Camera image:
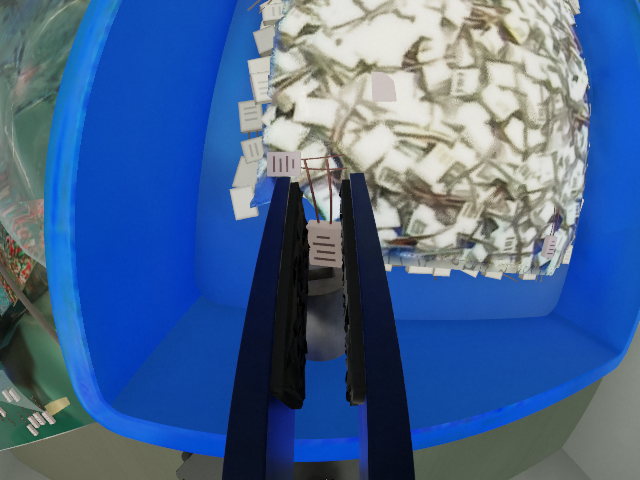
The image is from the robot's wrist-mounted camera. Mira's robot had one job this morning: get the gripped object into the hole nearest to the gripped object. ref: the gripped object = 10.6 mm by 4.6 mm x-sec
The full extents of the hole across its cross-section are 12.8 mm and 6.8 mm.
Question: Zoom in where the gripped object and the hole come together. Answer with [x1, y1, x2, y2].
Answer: [230, 110, 420, 300]
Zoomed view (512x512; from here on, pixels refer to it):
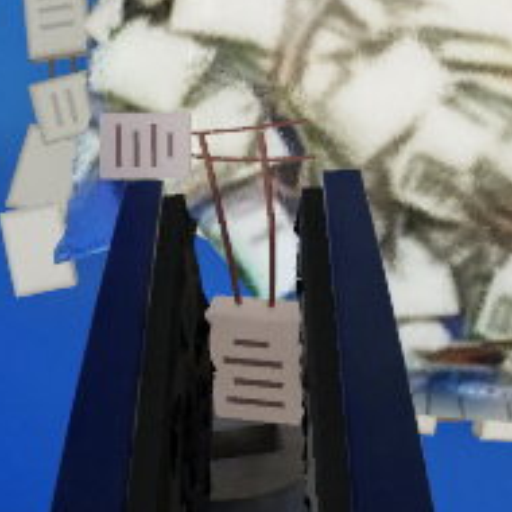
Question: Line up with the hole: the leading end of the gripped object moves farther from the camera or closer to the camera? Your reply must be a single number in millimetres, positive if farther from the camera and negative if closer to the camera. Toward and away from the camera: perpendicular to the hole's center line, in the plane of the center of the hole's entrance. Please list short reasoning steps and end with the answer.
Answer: Leading end at [261, 411], hole at [229, 443]
Gap along the axis ≈ 3.1 mm
Pushed straight in, it lands at [263, 433]
Its miss has a component of 6.7 px farther from the camera
Scale that way ≈ 4.23 px/mm
Offset = 6.7 / 4.23 = 1.6 mm
=> -1.6
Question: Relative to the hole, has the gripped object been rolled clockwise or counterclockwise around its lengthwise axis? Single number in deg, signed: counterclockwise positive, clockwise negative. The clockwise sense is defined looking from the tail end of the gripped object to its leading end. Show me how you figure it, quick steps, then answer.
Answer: Across its leading end, its midline runs from [219, 406] to [305, 415]
Matched to the hole, that would run from [217, 417] to [305, 404]
So it's rolled about 23° clockwise
=> -23
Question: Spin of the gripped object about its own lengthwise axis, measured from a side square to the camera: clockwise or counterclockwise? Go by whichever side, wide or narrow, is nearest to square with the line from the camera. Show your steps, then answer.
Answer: Across its leading end, its midline runs from [219, 406] to [305, 415]
Square to the camera, that would run from [217, 414] to [305, 407]
So it's rolled about 16° clockwise
=> Clockwise
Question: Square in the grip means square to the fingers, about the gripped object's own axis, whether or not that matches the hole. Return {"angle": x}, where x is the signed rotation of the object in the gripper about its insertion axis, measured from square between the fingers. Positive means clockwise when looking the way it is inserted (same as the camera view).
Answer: {"angle": 13}
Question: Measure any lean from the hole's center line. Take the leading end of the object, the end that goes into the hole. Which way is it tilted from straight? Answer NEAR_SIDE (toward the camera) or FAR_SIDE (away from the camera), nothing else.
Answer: FAR_SIDE
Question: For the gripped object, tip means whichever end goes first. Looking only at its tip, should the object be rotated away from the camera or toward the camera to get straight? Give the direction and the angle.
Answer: Toward the camera, 10°
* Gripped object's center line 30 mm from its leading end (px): [244, 174]
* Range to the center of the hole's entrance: 9.1 cm
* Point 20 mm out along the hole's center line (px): [213, 285]
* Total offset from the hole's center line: 4.5 mm
